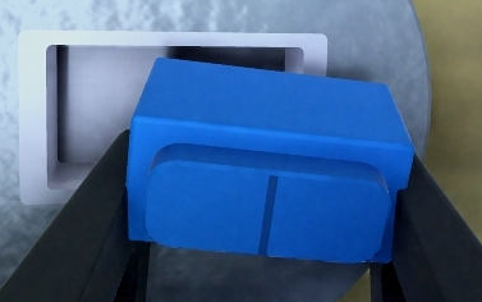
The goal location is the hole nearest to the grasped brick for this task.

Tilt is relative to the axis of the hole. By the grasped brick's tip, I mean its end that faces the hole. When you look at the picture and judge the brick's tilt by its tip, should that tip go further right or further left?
The tip should go further left.
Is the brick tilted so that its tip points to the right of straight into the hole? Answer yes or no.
yes
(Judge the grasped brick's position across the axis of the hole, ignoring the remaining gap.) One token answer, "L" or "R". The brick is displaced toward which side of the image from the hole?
R
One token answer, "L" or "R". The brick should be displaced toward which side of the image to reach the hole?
L
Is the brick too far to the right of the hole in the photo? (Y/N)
Y
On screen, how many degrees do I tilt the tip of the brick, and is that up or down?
12°, down
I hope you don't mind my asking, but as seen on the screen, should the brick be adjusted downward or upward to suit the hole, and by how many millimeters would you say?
Downward, 0.6 mm
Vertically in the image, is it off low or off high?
High
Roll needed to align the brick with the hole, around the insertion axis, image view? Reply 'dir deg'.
ccw 5
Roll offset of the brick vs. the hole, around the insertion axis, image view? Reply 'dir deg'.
cw 5
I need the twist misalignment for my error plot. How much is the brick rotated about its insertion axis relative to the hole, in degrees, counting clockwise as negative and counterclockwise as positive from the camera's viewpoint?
-5°
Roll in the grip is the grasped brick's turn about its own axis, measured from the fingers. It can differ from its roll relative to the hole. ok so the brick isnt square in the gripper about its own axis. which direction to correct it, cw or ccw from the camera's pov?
ccw
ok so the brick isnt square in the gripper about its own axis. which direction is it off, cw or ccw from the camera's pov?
cw
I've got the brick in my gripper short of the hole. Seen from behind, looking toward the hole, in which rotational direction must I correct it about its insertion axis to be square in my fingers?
Counter-clockwise
